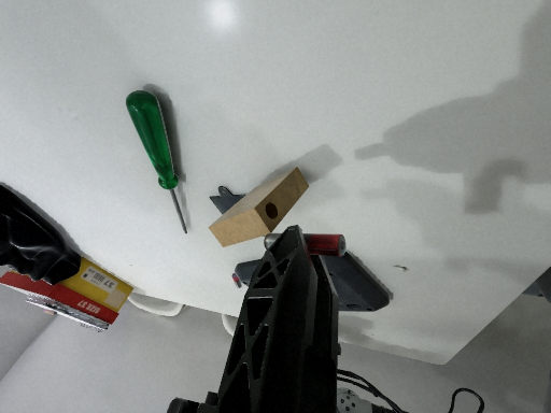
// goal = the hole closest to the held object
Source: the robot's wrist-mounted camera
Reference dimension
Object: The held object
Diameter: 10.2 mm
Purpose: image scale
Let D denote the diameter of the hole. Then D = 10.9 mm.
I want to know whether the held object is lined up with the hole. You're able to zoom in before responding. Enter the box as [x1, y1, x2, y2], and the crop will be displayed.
[220, 190, 350, 320]
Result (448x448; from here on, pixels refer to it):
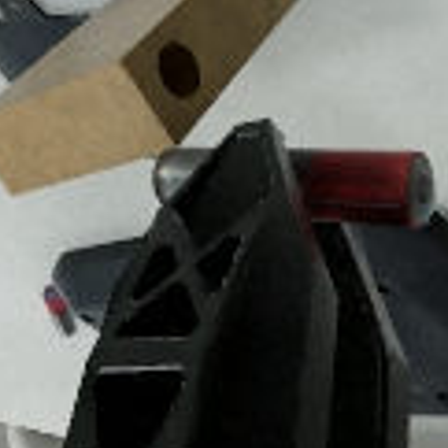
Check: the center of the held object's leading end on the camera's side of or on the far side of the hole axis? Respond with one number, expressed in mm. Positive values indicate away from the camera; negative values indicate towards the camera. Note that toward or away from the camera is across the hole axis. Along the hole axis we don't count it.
-14.9
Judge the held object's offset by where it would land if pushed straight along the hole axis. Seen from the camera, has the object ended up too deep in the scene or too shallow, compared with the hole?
Too shallow
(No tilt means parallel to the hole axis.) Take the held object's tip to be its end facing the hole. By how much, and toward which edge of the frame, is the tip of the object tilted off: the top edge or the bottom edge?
13° toward the top edge
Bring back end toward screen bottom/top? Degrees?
Toward screen top, 13°
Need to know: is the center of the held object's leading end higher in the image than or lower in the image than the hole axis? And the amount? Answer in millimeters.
17.2 mm lower
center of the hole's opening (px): (179, 70)
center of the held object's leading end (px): (169, 177)
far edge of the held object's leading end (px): (188, 169)
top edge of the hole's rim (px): (170, 41)
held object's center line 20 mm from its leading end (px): (272, 182)
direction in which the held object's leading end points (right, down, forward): [-0.79, 0.06, 0.61]
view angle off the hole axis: 48 deg
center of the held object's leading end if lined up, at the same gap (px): (195, 64)
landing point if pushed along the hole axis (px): (152, 182)
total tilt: 14 deg
